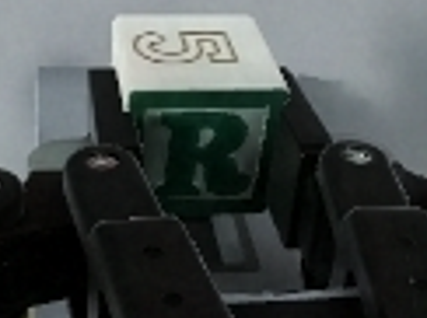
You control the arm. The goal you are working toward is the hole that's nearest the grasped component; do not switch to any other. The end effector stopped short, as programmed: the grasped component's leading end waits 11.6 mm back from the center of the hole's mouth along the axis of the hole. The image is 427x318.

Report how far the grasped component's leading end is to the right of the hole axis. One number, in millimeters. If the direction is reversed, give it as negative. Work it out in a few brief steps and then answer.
Leading end at (183, 172), hole at (164, 217)
Gap along the axis ≈ 11.6 mm
Pushed straight in, it lands at (177, 214)
Its miss has a component of 12.5 px right
Scale that way ≈ 4.5 px/mm
Offset = 12.5 / 4.5 = 2.8 mm
So: 2.8

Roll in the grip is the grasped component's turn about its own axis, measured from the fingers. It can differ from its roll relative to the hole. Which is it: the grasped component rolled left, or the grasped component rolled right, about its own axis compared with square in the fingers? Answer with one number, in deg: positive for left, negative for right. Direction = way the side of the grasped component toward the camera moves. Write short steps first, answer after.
Across its leading end, its midline runs from (112, 173) to (251, 170)
Square in the fingers, that would run from (112, 173) to (251, 171)
So it's rolled about 0°
So: 0

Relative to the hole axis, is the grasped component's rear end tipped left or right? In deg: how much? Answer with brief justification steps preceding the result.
Leading end at (183, 172)
30 mm back along its center line: (196, 49)
If it were straight, that would be at (199, 47)
The difference has a component of 3.1 px left
At about 5.1 px/mm, that's 3.1 / 5.1 = 0.6 mm
Its rear end leans asin(0.6 / 30) = 1° that way, so its leading end points right
So: 1° left

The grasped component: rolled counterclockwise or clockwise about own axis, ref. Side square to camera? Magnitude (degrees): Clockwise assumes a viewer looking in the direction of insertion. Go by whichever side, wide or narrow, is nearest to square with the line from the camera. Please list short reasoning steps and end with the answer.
Across its leading end, its midline runs from (112, 173) to (251, 170)
Square to the camera, that would run from (113, 164) to (253, 179)
So it's rolled about 12° counterclockwise
So: 12° counterclockwise

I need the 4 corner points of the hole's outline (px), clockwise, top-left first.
(89, 176), (220, 176), (246, 263), (97, 265)

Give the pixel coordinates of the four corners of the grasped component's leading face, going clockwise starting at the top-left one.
(107, 133), (237, 131), (267, 215), (118, 219)

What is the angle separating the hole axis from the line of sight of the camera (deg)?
52

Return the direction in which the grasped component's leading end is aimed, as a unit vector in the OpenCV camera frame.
[0.00, 0.87, 0.50]

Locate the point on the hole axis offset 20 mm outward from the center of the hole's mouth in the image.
(173, 142)

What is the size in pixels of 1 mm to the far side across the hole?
2.8
